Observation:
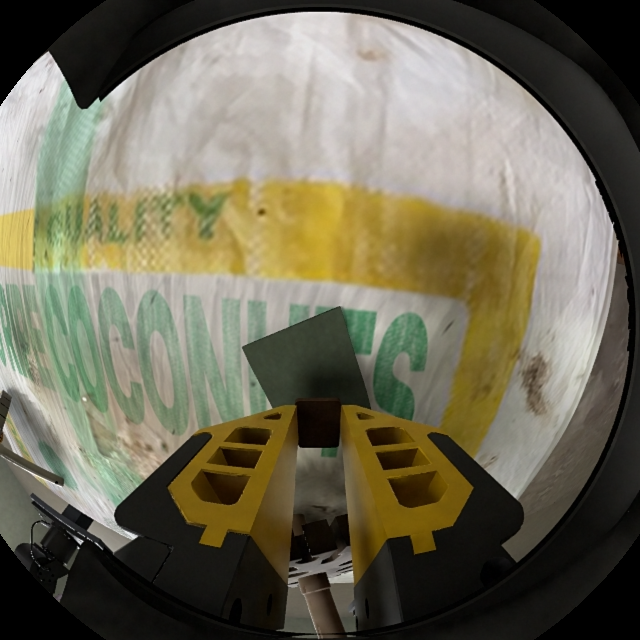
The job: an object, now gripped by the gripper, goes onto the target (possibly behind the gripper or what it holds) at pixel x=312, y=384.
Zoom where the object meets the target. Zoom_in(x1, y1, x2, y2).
zoom_in(200, 250, 440, 490)
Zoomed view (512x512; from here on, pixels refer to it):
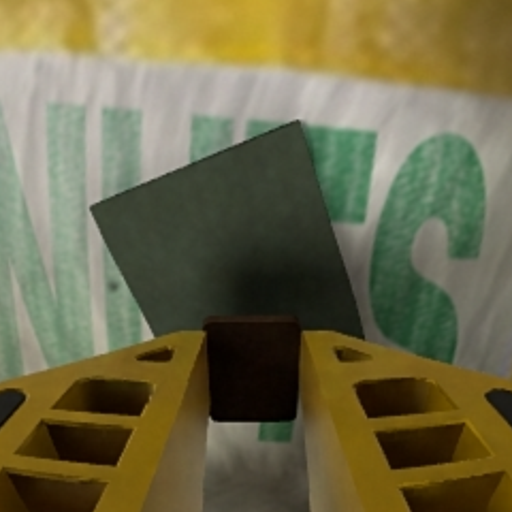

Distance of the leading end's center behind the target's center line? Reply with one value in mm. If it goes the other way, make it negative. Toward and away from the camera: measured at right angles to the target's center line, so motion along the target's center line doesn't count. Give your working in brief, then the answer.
Leading end at [252, 369], target at [239, 287]
Gap along the axis ≈ 26.0 mm
Pushed straight on, it lands at [253, 295]
Its miss has a component of 7.8 px away from the viewer
Scale that way ≈ 4.01 px/mm
Offset = 7.8 / 4.01 = 1.9 mm
Answer: 1.9

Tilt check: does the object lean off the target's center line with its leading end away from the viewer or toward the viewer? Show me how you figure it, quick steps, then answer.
If it were straight, the object would be seen about 38° from end-on
It's seen about 42° from end-on
Its back end leans 42 - 38 = 4° away from the viewer, so its leading end points toward the viewer
Answer: Toward
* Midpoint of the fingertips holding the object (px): [252, 354]
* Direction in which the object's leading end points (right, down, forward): [0.00, -0.33, 0.94]
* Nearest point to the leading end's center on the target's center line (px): [235, 360]
